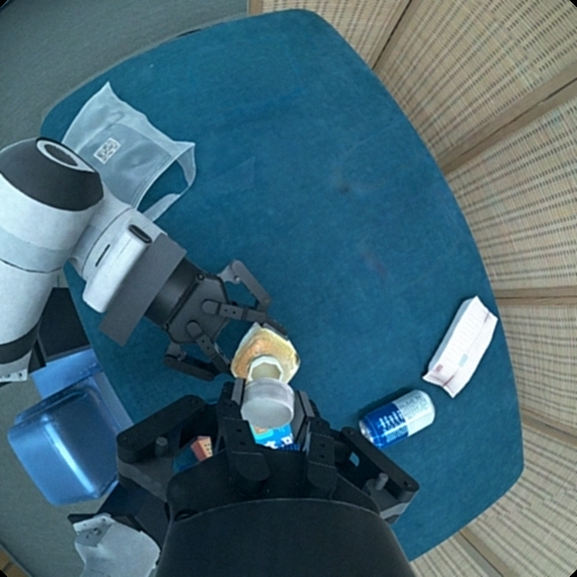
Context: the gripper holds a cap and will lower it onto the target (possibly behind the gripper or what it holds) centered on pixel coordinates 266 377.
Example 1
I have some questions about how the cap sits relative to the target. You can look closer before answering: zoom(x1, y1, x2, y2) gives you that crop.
zoom(210, 360, 320, 470)
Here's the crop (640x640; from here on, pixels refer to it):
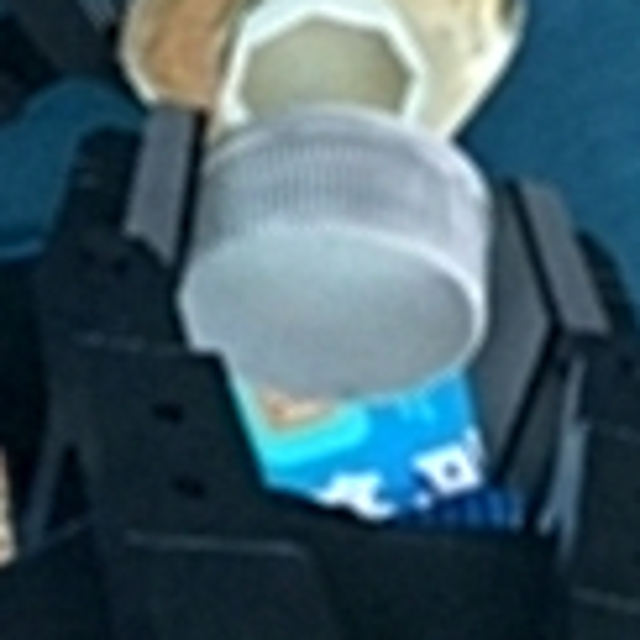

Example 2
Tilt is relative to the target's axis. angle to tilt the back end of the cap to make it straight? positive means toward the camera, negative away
+28°

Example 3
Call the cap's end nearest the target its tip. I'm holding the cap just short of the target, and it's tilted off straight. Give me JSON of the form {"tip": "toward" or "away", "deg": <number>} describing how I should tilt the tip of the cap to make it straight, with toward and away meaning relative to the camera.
{"tip": "away", "deg": 28}

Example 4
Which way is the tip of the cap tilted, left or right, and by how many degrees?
Right, 7 degrees

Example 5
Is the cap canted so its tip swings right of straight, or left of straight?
Right

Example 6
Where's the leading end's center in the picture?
[336, 209]

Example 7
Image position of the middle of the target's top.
[327, 104]

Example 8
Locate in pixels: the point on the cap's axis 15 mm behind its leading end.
[328, 305]

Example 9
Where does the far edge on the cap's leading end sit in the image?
[354, 302]

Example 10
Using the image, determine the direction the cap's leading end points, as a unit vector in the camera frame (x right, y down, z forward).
[0.01, -0.45, 0.89]

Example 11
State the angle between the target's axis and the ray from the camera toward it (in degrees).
17°

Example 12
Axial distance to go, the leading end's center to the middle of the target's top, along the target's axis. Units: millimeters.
Unclear from this far: about 31 to 56 mm. A closer look would help.

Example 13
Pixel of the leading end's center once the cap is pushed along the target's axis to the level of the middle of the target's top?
[327, 105]

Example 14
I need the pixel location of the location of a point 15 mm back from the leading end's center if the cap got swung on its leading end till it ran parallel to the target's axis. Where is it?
[340, 256]
